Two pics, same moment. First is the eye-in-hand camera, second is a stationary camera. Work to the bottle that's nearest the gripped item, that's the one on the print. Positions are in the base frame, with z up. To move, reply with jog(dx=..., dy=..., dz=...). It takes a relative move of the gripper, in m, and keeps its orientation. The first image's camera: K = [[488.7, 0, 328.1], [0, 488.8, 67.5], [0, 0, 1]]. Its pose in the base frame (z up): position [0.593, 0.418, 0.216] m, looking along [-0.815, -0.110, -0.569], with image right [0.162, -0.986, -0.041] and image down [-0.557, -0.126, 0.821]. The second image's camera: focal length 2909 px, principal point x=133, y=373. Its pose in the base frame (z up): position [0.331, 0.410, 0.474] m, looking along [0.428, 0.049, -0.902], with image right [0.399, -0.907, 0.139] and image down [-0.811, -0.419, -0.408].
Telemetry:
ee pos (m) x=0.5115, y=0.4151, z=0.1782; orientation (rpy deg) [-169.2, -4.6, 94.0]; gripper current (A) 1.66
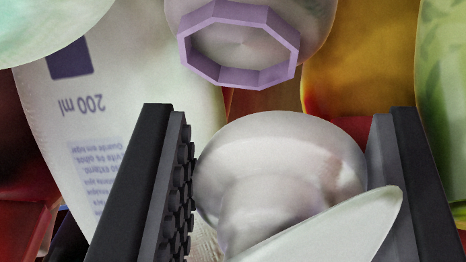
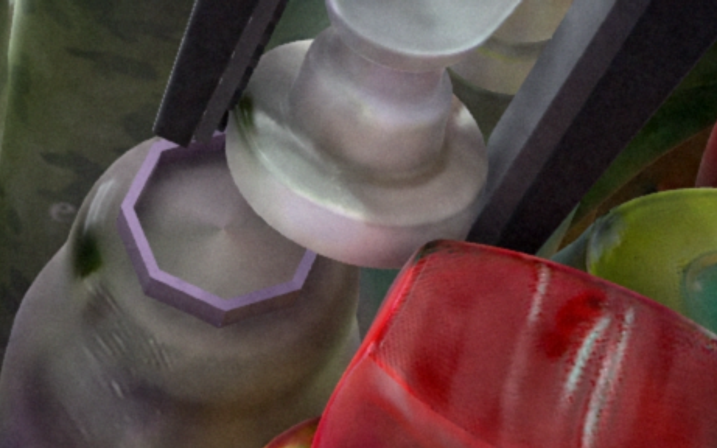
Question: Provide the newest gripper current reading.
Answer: 1.66 A

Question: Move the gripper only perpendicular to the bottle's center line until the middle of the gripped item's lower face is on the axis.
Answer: jog(dx=0.0014, dy=0.0123, dz=0.0000)

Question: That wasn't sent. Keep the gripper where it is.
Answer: jog(dx=0.0000, dy=0.0000, dz=0.0000)
